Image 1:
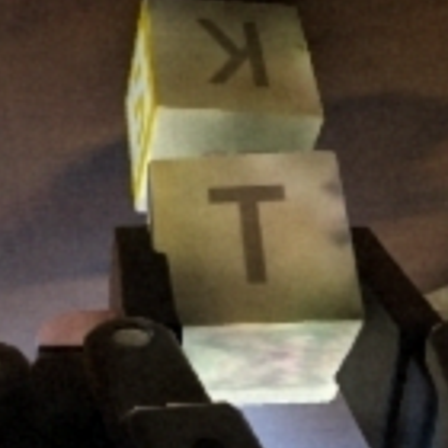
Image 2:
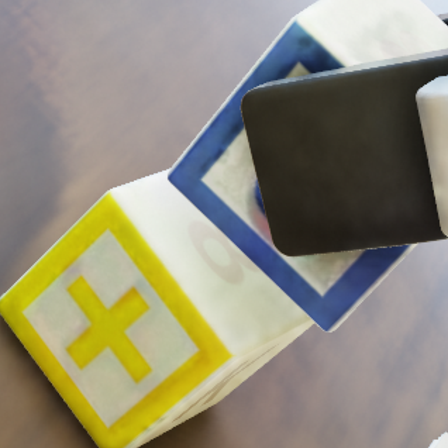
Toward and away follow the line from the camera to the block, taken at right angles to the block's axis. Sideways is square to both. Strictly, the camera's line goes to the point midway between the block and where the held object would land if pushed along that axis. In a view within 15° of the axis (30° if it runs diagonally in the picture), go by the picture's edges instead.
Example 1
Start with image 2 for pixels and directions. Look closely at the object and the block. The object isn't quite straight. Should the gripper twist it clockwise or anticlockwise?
clockwise

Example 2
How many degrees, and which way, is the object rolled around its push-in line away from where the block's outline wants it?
8° counterclockwise.

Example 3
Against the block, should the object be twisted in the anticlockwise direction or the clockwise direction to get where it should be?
clockwise

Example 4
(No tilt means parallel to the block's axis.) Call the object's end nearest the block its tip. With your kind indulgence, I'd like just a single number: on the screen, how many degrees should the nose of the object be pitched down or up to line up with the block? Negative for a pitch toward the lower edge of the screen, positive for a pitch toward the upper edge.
+6°

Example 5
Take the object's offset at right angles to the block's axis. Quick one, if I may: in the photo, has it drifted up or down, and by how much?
Down, 2.5 mm
